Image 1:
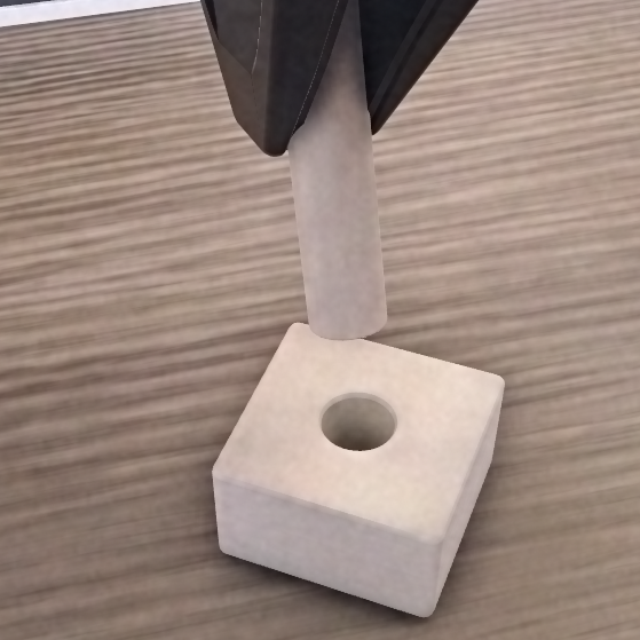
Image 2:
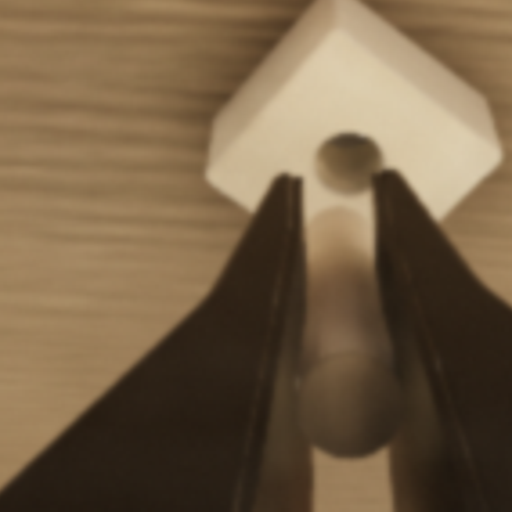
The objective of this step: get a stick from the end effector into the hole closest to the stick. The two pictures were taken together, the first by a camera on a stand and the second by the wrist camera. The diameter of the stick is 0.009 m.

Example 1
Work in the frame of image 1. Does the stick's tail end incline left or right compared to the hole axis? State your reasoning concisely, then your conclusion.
Leading end at [348, 324]
20 mm back along its center line: [331, 156]
If it were straight, that would be at [352, 181]
The difference has a component of 23.7 px left
At about 9.56 px/mm, that's 23.7 / 9.56 = 2.5 mm
Its tail end leans asin(2.5 / 20) = 7° that way, so its leading end points right
Answer: Left
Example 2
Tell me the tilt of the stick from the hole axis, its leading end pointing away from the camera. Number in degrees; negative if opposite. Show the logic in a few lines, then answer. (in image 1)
If it were straight, the stick would be seen about 47° from end-on
It's seen about 65° from end-on
Its tail end leans 65 - 47 = 18° away from the camera, so its leading end points towards the camera
Answer: -18
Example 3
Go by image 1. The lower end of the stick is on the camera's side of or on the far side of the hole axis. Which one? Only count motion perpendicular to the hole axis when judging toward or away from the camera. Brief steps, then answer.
Image 1: leading end at [348, 324], hole at [358, 419]
Image 2: leading end at [338, 242], hole at [349, 166]
Let g be the gap along the axis, d the offset away from image 1's camera, and s the offset to the right in image 1
s ≈ -1.6 mm
In image 1 it looks 10.8 mm out along the axis: 0.67 g + 0.74 d + 0.01 s = 10.8
In image 2 it looks 8.9 mm out along the axis: 0.51 g - 0.78 d + 0.37 s = 8.9
Solving: g = 17.2 mm, d = -0.9 mm
Answer: Camera's side
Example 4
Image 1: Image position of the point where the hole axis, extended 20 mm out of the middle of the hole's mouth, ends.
[363, 301]
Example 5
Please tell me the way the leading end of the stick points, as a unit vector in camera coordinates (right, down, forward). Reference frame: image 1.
[0.10, 0.89, 0.44]
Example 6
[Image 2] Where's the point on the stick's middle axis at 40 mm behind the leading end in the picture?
[347, 365]
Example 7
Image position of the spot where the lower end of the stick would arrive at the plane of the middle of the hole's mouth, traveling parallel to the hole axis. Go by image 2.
[335, 168]
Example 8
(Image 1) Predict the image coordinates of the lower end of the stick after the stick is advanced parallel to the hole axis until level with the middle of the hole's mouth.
[345, 424]
